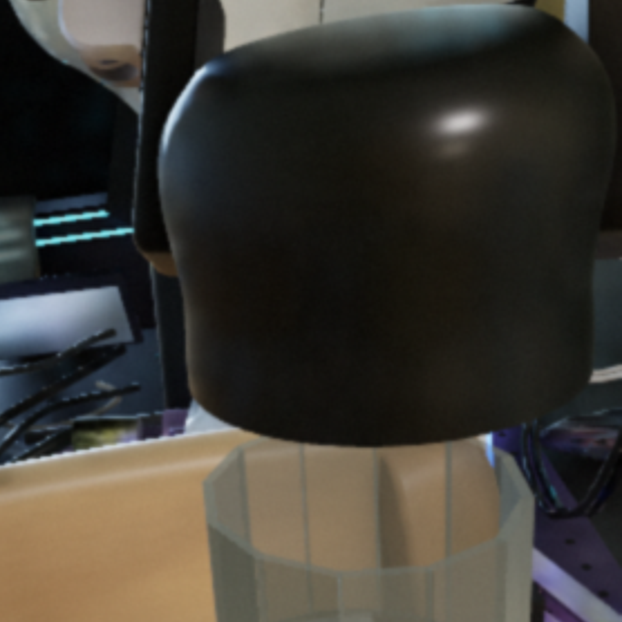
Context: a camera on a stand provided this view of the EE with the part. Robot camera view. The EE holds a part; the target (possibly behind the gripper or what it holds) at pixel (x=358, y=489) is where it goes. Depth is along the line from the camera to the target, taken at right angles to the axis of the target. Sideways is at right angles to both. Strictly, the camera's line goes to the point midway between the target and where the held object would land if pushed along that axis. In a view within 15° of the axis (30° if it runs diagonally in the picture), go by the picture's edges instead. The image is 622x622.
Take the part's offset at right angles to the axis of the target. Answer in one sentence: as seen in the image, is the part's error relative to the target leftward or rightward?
Its error is rightward.

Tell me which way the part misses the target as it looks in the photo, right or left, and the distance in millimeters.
Right, 3 millimeters

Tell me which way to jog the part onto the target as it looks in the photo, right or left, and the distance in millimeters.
Left, 3 millimeters

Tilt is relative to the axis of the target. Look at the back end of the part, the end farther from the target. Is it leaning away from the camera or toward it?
Away

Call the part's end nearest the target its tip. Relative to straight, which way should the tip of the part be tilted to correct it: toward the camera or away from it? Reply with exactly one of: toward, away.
away
